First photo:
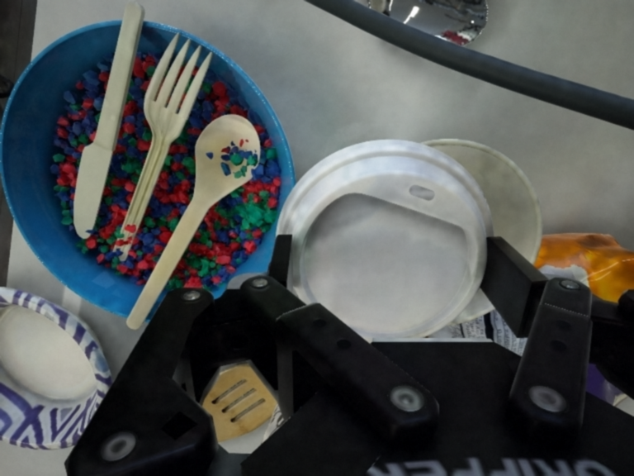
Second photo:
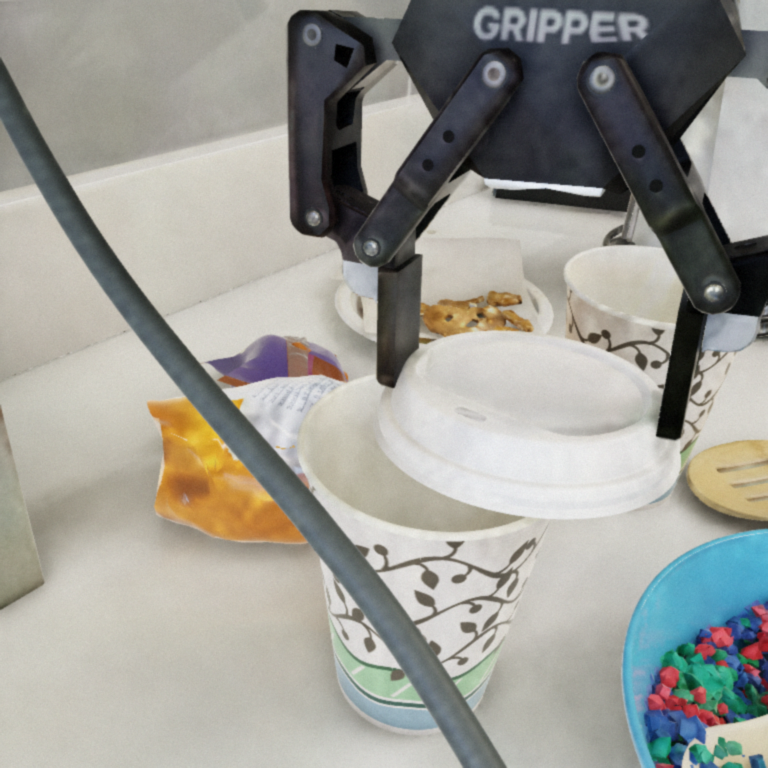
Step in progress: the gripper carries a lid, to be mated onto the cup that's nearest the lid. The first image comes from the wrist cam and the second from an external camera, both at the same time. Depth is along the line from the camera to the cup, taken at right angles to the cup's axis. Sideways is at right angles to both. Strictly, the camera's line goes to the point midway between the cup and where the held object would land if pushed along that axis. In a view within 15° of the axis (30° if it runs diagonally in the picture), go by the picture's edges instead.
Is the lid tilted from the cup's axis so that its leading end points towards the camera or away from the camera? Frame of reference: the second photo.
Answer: Towards
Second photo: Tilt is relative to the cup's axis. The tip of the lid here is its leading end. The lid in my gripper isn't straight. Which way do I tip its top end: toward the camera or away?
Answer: Toward the camera.
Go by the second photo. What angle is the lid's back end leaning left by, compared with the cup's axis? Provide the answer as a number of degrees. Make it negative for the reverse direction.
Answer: 1
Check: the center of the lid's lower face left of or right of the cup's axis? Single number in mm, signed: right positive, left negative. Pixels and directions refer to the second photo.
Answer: 26.5
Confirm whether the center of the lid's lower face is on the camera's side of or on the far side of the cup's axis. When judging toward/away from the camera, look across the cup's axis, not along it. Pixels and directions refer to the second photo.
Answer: Camera's side
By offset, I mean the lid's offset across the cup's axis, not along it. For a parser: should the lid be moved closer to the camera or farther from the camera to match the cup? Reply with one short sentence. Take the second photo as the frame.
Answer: It should be moved farther from the camera.
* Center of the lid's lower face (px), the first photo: (382, 248)
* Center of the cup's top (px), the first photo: (440, 239)
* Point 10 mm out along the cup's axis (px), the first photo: (445, 246)
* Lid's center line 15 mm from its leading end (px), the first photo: (386, 264)
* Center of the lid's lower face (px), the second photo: (523, 429)
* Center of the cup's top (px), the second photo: (435, 440)
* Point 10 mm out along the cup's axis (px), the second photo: (438, 414)
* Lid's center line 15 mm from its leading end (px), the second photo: (530, 385)
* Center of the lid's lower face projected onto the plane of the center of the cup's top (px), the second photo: (518, 461)
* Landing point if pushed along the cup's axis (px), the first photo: (380, 239)
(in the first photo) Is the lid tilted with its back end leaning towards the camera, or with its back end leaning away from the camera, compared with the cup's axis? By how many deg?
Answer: Away, 6°
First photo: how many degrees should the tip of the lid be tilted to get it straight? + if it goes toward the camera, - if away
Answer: -6°
